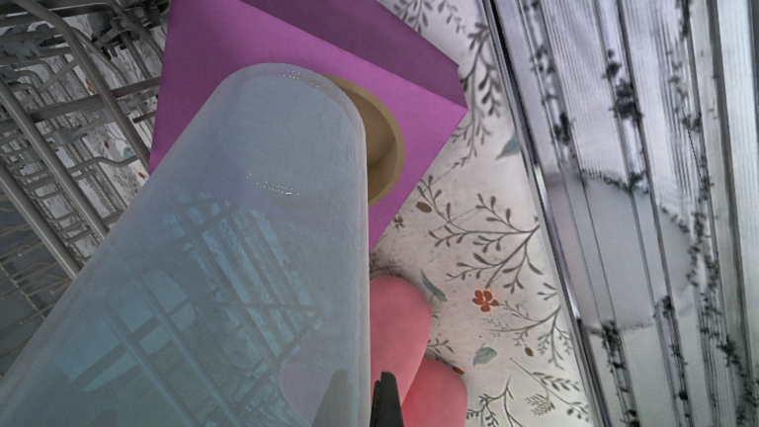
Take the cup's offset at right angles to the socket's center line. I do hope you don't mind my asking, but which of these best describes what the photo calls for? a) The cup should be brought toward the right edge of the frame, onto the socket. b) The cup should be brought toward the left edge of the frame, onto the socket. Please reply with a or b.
a

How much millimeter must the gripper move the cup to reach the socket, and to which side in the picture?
15.8 mm to the right

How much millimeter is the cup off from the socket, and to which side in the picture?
15.8 mm to the left

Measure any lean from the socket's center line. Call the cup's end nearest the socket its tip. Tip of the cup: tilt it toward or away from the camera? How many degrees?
Away, 4.7°

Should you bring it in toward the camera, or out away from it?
Out away from it

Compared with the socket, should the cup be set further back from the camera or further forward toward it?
Further back

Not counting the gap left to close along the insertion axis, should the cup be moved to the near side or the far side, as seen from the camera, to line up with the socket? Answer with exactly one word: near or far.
far
